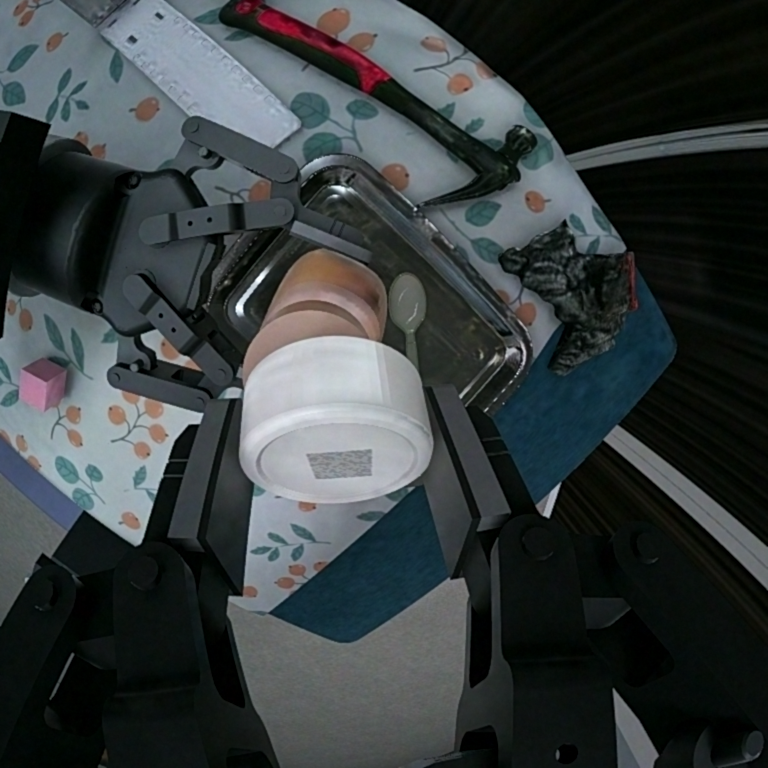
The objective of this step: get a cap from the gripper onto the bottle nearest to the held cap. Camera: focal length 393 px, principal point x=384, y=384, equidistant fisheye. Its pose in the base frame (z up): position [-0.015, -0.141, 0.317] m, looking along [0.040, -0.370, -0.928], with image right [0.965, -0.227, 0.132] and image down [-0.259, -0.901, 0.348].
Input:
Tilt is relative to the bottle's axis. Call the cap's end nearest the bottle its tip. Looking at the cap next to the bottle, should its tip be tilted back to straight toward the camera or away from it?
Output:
Its tip should be tilted back away from the camera.
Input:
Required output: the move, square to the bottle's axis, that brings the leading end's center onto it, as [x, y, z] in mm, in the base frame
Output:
[-5.5, 1.8, 0.0]
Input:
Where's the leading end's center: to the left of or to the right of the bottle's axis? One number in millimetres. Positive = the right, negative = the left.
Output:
+6
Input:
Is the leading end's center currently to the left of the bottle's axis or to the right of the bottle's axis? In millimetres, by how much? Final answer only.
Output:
6 mm right
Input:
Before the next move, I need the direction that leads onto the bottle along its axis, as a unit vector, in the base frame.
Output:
[0.00, 0.00, -1.00]
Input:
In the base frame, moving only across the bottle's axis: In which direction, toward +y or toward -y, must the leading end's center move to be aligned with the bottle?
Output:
+y
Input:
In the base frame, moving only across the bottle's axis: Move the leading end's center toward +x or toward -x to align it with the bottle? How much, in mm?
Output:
5 mm -x
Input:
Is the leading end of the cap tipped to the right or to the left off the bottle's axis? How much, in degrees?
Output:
3° left
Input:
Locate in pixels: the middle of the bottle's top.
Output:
x=311, y=380
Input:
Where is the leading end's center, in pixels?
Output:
x=333, y=399
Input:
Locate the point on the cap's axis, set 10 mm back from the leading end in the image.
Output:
x=335, y=436
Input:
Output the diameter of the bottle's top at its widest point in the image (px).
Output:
139
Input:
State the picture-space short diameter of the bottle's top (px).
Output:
130
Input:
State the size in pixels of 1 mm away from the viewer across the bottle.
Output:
3.6
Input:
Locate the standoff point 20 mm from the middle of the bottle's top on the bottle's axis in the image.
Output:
x=307, y=411
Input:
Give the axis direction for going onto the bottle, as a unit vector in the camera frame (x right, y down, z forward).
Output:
[-0.13, -0.35, 0.93]
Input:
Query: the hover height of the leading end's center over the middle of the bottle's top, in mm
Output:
13
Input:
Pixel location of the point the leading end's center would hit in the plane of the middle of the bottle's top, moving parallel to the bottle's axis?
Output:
x=333, y=380
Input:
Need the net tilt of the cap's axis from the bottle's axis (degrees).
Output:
30
